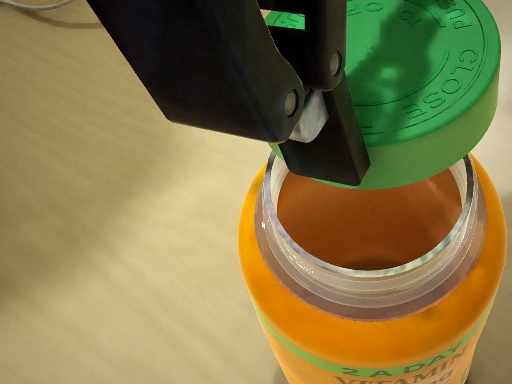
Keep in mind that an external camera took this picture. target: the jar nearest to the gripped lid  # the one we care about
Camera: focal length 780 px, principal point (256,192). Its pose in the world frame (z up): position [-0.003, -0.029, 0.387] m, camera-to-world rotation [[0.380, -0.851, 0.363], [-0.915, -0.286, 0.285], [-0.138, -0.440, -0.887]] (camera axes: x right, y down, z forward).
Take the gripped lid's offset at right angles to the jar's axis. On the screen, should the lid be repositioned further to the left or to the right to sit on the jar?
It should be repositioned further to the left.
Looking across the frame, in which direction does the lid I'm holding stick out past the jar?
To the right.
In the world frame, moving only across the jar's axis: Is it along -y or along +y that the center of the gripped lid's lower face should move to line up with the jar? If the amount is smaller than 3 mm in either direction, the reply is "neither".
-y
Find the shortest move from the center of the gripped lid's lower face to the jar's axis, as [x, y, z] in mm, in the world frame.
[-22.0, -5.2, 0.0]
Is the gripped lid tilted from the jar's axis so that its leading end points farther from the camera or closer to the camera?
Closer
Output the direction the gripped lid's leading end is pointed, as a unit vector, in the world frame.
[-0.13, -0.11, -0.99]
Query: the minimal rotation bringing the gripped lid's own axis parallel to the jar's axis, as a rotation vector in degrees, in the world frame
[6, -7, 0]
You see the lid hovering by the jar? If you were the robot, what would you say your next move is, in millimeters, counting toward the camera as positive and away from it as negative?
+22.4 mm
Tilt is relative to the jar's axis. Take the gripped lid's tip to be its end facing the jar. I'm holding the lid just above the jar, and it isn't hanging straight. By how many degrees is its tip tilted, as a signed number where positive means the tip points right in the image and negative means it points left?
4°
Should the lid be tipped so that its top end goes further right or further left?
right
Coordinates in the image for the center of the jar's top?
(367,178)
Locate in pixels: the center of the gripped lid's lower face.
(374,92)
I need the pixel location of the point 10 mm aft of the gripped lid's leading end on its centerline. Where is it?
(371,68)
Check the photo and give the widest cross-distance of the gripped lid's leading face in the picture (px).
241
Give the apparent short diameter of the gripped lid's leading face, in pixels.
176
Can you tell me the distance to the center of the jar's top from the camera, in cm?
23.3 cm
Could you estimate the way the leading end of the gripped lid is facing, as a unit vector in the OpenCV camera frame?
[0.19, 0.58, 0.80]
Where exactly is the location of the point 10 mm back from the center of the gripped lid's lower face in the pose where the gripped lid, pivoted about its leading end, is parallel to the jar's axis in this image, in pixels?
(373,73)
